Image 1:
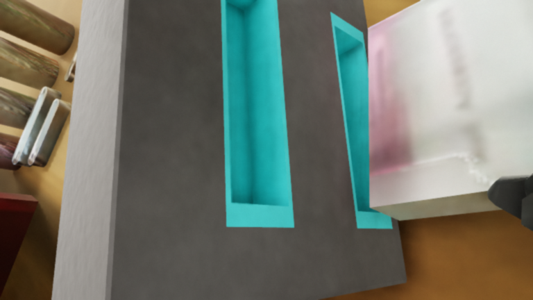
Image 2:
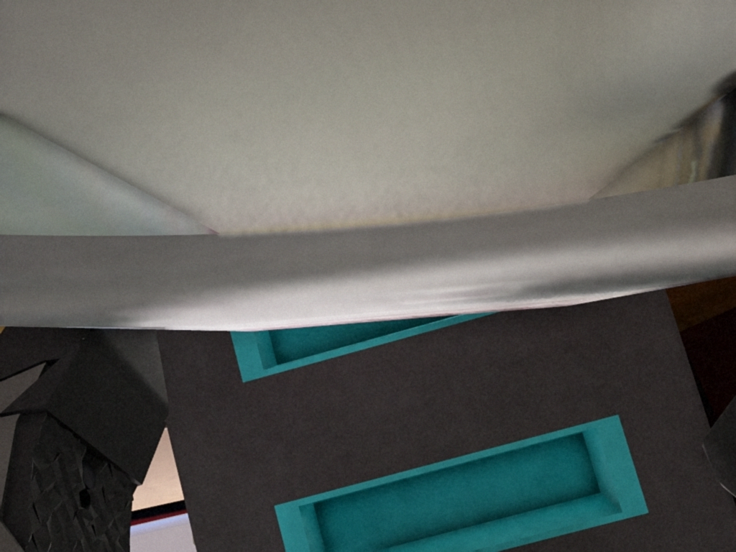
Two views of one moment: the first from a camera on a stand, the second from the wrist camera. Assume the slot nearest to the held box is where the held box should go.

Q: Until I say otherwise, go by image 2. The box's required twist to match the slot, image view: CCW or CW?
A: CCW
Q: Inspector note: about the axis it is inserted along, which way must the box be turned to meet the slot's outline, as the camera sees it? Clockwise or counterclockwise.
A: counterclockwise
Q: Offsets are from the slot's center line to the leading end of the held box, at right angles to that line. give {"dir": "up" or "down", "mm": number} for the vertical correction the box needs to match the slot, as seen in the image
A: {"dir": "down", "mm": 3}
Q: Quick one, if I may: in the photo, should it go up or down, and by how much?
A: Down, 3 mm
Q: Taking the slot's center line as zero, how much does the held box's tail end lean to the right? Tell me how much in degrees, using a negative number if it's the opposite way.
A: 1
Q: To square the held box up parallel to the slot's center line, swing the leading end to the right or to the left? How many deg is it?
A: Right, 1 degree
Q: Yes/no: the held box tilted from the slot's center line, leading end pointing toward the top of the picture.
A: No
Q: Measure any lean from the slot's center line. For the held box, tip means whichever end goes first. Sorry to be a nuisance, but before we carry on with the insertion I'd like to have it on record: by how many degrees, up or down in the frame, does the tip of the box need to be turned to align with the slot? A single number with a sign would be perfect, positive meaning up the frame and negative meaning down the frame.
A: +2°
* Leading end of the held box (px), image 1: [382, 118]
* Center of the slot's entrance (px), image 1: [360, 116]
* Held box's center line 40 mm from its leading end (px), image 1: [509, 80]
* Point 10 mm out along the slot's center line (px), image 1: [384, 108]
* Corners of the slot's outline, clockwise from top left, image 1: [334, 25], [362, 42], [388, 213], [357, 211]
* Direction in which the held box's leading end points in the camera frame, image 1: [-0.69, 0.21, 0.69]
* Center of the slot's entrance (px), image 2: [396, 290]
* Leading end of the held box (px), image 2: [404, 276]
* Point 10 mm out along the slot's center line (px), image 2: [395, 288]
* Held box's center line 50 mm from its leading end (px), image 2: [411, 241]
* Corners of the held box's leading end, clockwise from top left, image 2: [247, 248], [557, 222], [567, 305], [252, 331]
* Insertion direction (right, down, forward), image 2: [0.07, 0.07, 1.00]
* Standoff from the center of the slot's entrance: 8 mm
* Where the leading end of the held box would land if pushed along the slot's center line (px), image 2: [404, 279]
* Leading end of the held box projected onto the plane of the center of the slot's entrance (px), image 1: [364, 124]
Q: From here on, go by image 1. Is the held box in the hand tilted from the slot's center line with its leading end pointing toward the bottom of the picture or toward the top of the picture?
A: Up
